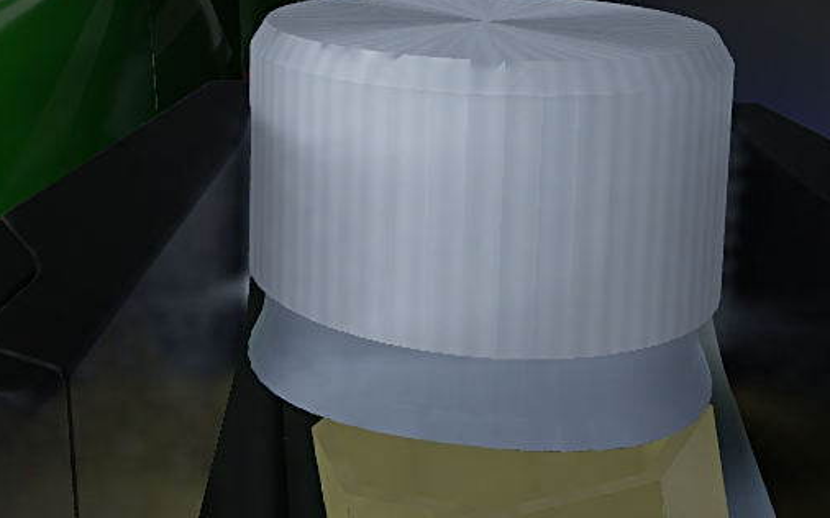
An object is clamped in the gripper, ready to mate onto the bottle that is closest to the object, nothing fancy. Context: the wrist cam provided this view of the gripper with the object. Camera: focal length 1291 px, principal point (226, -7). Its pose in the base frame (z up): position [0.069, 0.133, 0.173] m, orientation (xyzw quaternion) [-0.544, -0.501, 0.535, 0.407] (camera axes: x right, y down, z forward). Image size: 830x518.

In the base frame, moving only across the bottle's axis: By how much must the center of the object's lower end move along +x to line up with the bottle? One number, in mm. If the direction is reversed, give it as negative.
2.6
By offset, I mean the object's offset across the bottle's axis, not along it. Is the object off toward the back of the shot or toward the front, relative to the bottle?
Toward the back
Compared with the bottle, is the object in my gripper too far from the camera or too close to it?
It's too far from the camera.
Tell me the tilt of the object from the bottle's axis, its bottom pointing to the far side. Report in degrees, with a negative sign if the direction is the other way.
0.7
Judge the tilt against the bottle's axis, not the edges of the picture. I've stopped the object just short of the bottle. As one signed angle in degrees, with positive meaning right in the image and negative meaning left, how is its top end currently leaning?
10.6°
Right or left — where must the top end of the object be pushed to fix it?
It must be pushed to the left.
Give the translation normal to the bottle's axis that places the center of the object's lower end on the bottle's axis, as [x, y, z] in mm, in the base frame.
[2.6, 1.2, 0.0]
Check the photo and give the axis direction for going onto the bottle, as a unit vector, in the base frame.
[0.00, 0.00, -1.00]
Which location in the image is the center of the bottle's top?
(503, 416)
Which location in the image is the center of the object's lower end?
(473, 341)
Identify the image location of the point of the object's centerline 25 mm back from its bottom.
(484, 38)
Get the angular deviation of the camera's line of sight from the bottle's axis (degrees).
65.0°
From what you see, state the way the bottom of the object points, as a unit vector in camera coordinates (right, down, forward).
[-0.01, 0.99, 0.13]
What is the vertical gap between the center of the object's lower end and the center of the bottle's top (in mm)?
5.4 mm
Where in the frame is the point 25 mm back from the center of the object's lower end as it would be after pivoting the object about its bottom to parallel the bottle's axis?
(424, 41)
